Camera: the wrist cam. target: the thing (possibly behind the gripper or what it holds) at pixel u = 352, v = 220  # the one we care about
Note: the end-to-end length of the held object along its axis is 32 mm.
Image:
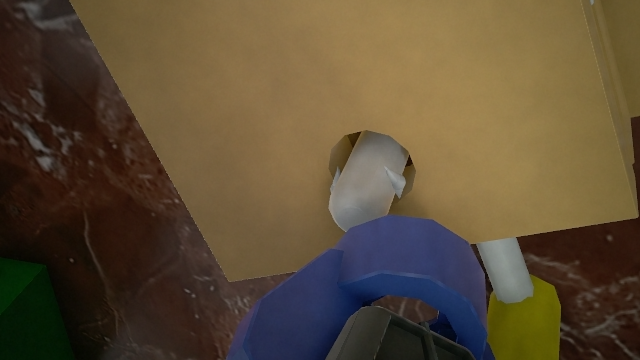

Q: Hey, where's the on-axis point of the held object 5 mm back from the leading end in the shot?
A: (401,302)
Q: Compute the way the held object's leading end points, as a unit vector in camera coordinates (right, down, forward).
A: [0.15, -0.52, 0.84]
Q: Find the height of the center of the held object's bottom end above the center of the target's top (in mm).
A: 11 mm
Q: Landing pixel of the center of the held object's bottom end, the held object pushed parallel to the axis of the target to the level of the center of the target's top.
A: (418,229)
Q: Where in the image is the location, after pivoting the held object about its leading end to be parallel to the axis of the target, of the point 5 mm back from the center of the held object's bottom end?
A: (395,303)
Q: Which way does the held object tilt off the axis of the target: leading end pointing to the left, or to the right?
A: left
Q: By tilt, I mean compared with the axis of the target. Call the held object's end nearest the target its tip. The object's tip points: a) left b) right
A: a
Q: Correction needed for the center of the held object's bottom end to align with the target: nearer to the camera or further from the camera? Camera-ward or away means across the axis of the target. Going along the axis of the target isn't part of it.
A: further
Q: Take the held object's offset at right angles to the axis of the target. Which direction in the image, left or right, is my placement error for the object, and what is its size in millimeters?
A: Right, 10 mm
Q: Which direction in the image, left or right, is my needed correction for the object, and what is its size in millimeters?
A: Left, 10 mm
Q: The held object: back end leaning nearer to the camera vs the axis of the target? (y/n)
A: yes
